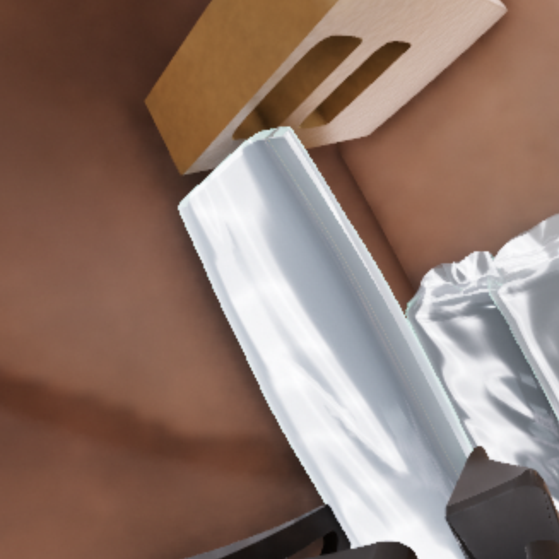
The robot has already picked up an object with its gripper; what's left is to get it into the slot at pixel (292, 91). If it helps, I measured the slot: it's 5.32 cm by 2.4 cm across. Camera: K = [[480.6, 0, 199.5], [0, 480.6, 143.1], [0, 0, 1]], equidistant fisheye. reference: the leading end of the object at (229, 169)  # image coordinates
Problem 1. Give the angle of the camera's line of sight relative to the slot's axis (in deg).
68.8
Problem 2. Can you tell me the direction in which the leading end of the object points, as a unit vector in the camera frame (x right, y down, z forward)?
[-0.46, -0.82, 0.34]
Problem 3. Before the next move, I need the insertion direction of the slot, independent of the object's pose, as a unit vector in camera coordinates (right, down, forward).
[-0.43, -0.82, 0.36]
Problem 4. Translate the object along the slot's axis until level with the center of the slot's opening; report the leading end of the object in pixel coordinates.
(222, 156)
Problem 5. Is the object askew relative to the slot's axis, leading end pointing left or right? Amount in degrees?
1.3 degrees left
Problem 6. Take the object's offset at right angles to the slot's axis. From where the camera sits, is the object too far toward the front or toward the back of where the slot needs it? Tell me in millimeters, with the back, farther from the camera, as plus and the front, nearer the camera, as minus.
+20.4 mm
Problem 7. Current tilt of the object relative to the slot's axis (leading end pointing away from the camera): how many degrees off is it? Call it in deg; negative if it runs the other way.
-1.5
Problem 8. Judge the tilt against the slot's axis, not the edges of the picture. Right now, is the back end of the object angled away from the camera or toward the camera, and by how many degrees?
Away from the camera, 1.5 degrees
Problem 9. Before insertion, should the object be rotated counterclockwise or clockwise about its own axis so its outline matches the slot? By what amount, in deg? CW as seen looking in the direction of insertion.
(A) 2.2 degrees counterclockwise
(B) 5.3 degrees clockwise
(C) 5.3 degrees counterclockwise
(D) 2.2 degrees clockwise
C
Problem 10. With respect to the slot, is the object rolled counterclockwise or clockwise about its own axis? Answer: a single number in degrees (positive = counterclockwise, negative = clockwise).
-5.3
